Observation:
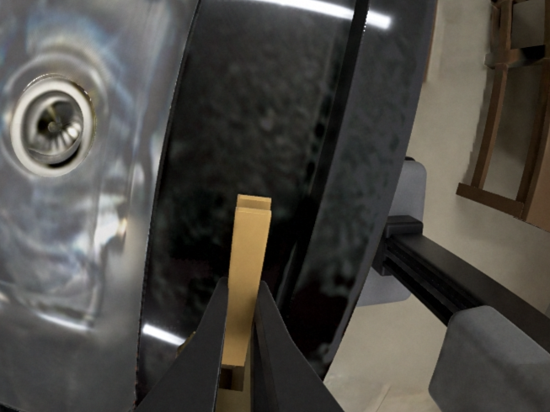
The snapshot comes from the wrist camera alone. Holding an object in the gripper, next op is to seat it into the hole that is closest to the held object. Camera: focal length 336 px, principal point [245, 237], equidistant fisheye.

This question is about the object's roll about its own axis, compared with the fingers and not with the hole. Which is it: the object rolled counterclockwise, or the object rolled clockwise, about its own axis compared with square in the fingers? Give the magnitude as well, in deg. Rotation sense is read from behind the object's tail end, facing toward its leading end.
3° clockwise
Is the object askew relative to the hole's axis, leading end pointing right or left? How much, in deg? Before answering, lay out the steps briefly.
Leading end at [233, 351]
50 mm back along its center line: [244, 272]
If it were straight, that would be at [265, 304]
The difference has a component of 19.3 px left
At about 2.84 px/mm, that's 19.3 / 2.84 = 6.8 mm
Its tail end leans asin(6.8 / 50) = 8° that way, so its leading end points right
Answer: 8° right
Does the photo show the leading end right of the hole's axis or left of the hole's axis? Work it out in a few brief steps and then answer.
Leading end at [233, 351], hole at [228, 369]
Gap along the axis ≈ 18.6 mm
Pushed straight in, it lands at [225, 362]
Its miss has a component of 3.4 px left
Scale that way ≈ 1.95 px/mm
Offset = 3.4 / 1.95 = 1.7 mm
Answer: left
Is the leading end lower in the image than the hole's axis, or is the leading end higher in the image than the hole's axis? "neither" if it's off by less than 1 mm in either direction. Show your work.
Leading end at [233, 351], hole at [228, 369]
Gap along the axis ≈ 18.6 mm
Pushed straight in, it lands at [225, 362]
Its miss has a component of 6.9 px up in the image
Scale that way ≈ 1.85 px/mm
Offset = 6.9 / 1.85 = 3.7 mm
Answer: higher
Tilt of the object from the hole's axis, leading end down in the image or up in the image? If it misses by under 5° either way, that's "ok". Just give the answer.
down
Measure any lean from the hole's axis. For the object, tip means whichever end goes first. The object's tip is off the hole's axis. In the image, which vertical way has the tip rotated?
Down
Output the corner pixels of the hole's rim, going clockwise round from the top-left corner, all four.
[215, 348], [246, 353], [242, 391], [210, 387]
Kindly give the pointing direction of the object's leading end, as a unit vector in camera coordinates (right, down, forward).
[-0.10, 0.80, 0.59]
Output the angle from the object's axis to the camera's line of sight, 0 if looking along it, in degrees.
34
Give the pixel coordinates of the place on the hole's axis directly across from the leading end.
[237, 359]
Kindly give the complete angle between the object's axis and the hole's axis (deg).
17
